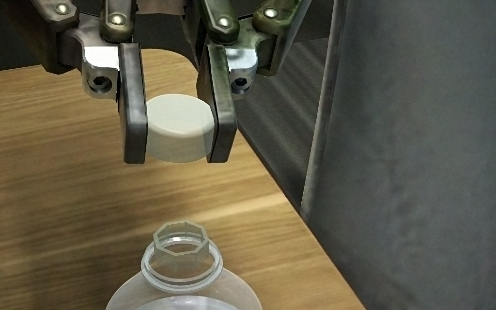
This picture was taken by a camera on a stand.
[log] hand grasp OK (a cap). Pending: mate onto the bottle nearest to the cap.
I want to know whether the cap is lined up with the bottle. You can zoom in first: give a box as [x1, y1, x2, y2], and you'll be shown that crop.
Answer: [80, 90, 280, 290]
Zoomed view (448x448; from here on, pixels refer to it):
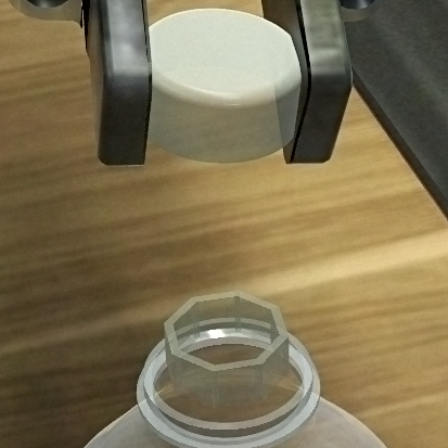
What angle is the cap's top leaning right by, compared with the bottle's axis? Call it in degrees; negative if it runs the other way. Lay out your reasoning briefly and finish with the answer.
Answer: Leading end at [215, 113]
10 mm back along its center line: [220, 57]
If it were straight, that would be at [213, 56]
The difference has a component of 6.8 px right
At about 6.81 px/mm, that's 6.8 / 6.81 = 1.0 mm
Its top leans asin(1.0 / 10) = 6° that way, so its leading end points left
Final answer: 6
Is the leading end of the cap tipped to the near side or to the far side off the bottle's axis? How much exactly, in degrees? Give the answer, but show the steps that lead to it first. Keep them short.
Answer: Leading end at [215, 113]
10 mm back along its center line: [220, 57]
If it were straight, that would be at [213, 56]
The difference has a component of 1.1 px to the near side
At about 3.55 px/mm, that's 1.1 / 3.55 = 0.3 mm
Its top leans asin(0.3 / 10) = 2° that way, so its leading end points to the far side
Final answer: far side, 2°
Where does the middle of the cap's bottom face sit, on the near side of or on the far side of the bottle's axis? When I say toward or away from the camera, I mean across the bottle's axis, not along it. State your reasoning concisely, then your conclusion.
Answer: Leading end at [215, 113], bottle at [226, 329]
Gap along the axis ≈ 38.5 mm
Pushed straight on, it lands at [221, 311]
Its miss has a component of 18.1 px to the far side
Scale that way ≈ 3.97 px/mm
Offset = 18.1 / 3.97 = 4.6 mm
Final answer: far side
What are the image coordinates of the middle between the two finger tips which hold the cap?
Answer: [223, 125]
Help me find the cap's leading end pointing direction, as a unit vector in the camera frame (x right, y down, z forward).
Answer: [-0.12, 0.81, 0.58]
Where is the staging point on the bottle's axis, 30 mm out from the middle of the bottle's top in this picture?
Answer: [221, 176]
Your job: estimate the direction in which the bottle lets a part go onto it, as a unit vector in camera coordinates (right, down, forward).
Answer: [-0.02, 0.83, 0.56]
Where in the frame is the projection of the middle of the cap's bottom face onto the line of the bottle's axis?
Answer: [219, 129]
